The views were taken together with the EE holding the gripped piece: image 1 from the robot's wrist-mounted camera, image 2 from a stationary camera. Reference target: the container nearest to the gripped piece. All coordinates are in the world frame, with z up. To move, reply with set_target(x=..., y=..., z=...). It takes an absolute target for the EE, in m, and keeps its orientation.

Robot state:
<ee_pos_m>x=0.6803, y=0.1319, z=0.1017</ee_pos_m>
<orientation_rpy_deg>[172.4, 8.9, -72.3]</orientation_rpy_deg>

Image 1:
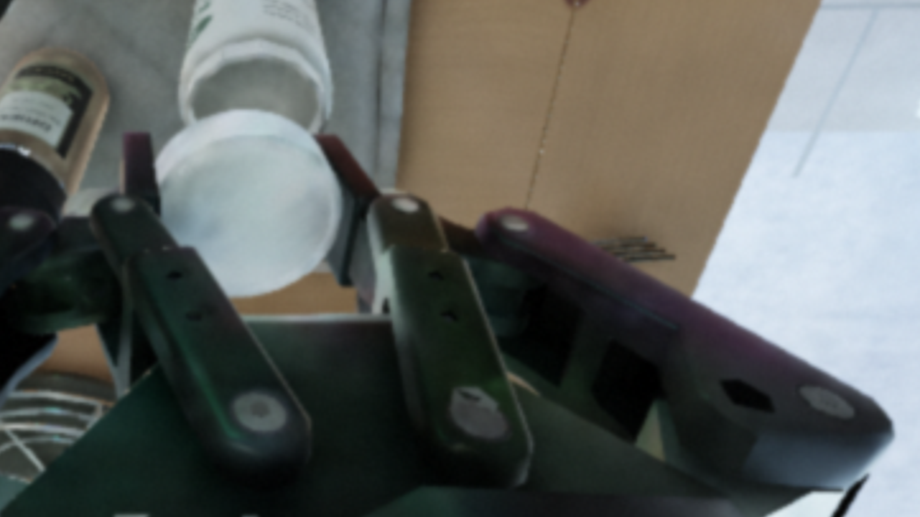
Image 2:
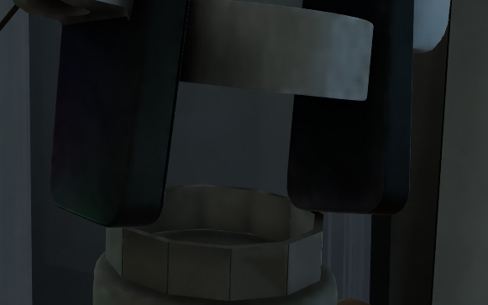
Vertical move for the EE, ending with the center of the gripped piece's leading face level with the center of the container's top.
set_target(x=0.6803, y=0.1319, z=0.0790)
